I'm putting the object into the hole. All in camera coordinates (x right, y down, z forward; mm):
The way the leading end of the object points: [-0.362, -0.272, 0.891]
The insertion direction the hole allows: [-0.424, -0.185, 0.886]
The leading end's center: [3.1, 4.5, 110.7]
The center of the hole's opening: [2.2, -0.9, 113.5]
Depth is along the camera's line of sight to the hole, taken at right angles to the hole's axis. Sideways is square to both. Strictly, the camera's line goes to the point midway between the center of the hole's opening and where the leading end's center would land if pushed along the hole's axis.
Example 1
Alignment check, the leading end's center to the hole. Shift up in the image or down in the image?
Up
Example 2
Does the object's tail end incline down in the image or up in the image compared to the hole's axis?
Down
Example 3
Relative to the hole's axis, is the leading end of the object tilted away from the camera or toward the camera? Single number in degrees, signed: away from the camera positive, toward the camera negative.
1
